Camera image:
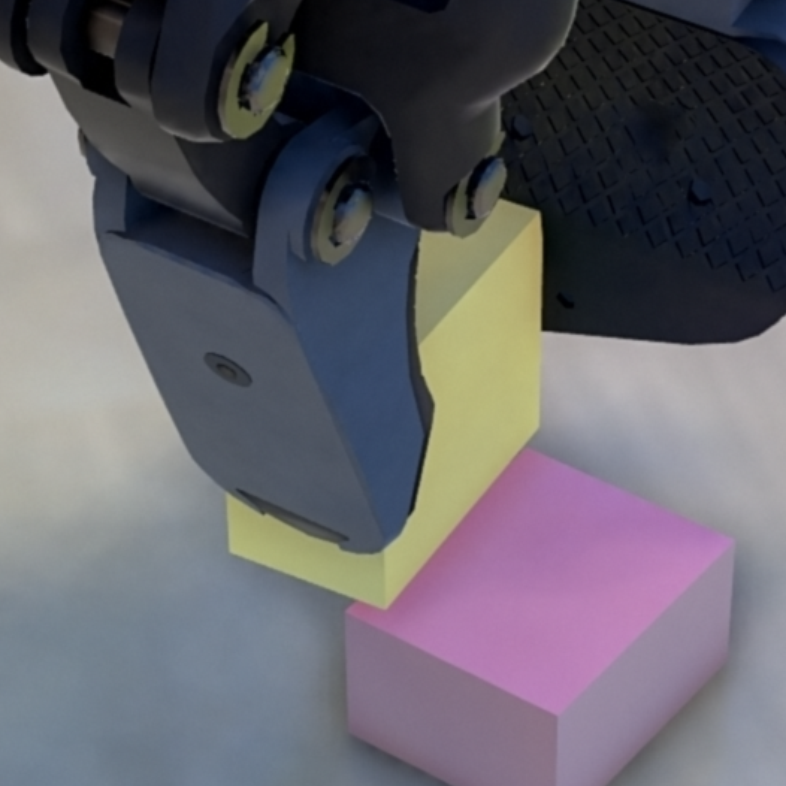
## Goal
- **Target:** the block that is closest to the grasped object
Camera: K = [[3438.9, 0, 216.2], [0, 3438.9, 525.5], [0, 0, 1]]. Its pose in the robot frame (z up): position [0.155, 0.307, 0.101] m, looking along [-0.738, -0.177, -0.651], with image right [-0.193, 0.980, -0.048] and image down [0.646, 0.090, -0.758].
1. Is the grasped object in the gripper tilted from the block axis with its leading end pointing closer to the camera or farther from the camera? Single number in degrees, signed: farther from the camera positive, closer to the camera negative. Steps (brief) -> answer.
If it were straight, the grasped object would be seen about 50° from end-on
It's seen about 50° from end-on
Its tail end leans 50 - 50 = 0°
Answer: 0
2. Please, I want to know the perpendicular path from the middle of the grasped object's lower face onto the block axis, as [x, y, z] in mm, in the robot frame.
[8.5, 15.9, 0.0]
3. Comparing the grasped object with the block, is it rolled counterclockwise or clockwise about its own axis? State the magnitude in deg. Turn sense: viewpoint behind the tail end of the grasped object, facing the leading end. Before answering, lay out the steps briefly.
Across its leading end, its midline runs from [311, 461] to [464, 515]
Matched to the block, that would run from [317, 456] to [458, 521]
So it's rolled about 7° counterclockwise
Answer: counterclockwise, 7 degrees
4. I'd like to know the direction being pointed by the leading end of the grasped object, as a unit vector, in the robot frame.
[0.00, 0.00, -1.00]
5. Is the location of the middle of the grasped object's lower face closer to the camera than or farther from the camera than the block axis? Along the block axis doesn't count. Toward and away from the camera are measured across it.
farther
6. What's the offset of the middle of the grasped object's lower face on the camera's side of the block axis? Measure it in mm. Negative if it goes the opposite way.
-10.6
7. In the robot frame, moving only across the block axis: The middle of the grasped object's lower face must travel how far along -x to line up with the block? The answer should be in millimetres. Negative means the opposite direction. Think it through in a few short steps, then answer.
Move right ≈ 14.5 mm, along [-0.14, 0.99, 0.00]
Move farther from the camera ≈ -10.6 mm, along [-0.99, -0.14, 0.00]
x: 14.5 × -0.14 + -10.6 × -0.99 = 8.5 mm
Answer: -8.5
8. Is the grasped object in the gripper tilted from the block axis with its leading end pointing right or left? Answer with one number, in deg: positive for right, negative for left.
0
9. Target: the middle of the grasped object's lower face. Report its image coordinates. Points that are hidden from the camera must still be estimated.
[387, 488]
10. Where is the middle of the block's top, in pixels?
[541, 575]
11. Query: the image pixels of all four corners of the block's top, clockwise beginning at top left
[343, 611], [526, 446], [736, 539], [558, 717]
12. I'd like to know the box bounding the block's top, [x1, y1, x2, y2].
[343, 446, 736, 717]
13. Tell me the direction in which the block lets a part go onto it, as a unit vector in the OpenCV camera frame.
[0.05, 0.76, 0.65]
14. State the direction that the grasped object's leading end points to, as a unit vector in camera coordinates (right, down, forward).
[0.05, 0.76, 0.65]
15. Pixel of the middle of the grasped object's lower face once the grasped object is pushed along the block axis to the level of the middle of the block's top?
[387, 502]
